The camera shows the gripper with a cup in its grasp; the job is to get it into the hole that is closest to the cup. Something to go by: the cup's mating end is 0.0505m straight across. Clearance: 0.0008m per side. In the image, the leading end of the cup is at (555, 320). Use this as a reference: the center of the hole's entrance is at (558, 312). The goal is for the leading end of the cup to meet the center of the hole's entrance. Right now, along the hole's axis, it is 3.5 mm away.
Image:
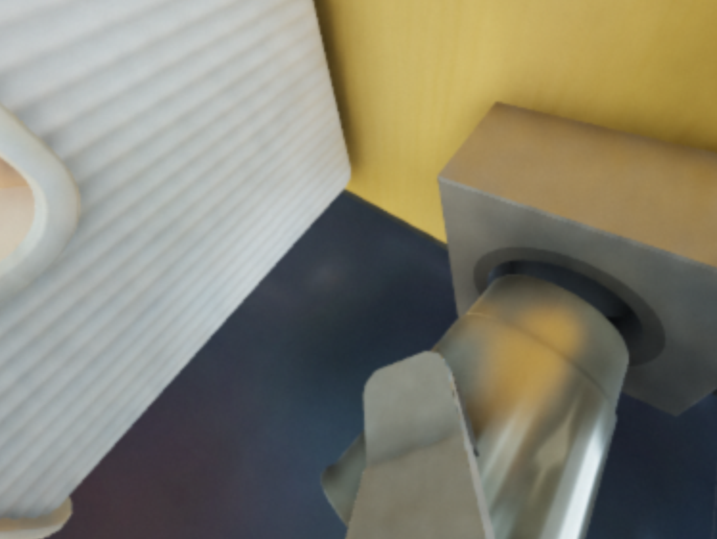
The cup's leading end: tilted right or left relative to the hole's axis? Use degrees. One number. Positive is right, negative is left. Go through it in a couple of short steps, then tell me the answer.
Leading end at (555, 320)
30 mm back along its center line: (510, 405)
If it were straight, that would be at (521, 410)
The difference has a component of 12.3 px left
At about 3.69 px/mm, that's 12.3 / 3.69 = 3.3 mm
Its tail end leans asin(3.3 / 30) = 6° that way, so its leading end points right
Final answer: +6
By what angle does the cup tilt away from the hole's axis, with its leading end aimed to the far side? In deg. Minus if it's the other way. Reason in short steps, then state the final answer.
Leading end at (555, 320)
30 mm back along its center line: (510, 405)
If it were straight, that would be at (521, 410)
The difference has a component of 1.1 px to the far side
At about 0.93 px/mm, that's 1.1 / 0.93 = 1.2 mm
Its tail end leans asin(1.2 / 30) = 2° that way, so its leading end points to the near side
Final answer: -2
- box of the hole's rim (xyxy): [487, 260, 643, 357]
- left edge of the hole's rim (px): (487, 280)
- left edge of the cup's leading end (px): (493, 285)
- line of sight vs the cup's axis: 66°
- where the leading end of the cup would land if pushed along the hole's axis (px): (558, 311)
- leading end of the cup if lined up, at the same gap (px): (555, 321)
